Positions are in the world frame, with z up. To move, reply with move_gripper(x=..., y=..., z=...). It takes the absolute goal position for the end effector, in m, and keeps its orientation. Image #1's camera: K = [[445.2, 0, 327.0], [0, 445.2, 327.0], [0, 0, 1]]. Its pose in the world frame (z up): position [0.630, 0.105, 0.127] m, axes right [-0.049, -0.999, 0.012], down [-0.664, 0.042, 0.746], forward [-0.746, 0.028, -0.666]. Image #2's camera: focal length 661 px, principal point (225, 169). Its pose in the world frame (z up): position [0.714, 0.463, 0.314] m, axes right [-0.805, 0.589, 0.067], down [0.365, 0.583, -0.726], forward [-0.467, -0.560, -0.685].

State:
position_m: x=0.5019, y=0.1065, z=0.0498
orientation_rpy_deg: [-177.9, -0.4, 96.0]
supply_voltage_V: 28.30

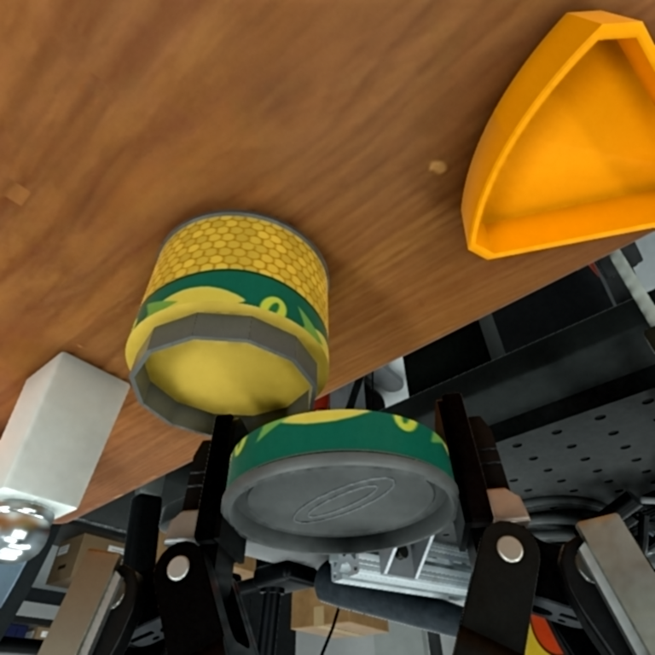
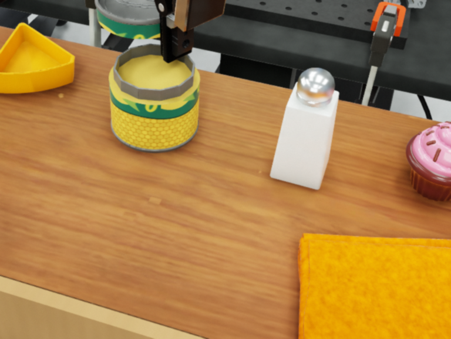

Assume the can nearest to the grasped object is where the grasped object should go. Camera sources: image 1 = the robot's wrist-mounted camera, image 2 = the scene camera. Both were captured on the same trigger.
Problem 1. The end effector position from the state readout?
x=0.5019, y=0.1065, z=0.0498
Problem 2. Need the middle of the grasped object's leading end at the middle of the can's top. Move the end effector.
move_gripper(x=0.5130, y=0.1400, z=0.0303)
